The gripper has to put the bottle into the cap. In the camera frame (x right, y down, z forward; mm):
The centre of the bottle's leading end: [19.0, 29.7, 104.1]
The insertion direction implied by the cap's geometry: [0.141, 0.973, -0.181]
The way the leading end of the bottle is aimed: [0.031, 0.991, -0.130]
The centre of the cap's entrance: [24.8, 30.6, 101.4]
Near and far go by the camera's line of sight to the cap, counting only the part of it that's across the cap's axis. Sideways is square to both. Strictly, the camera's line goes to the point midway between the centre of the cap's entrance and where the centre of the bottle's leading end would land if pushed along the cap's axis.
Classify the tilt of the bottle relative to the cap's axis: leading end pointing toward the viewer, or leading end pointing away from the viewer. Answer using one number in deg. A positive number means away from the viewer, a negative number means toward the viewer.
2

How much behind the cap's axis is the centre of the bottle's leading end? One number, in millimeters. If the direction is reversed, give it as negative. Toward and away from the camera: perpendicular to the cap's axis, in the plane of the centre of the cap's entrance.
1.5

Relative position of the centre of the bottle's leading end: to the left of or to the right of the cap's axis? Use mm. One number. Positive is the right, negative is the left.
-6.0

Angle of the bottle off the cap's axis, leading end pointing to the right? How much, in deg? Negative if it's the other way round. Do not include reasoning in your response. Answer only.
-7
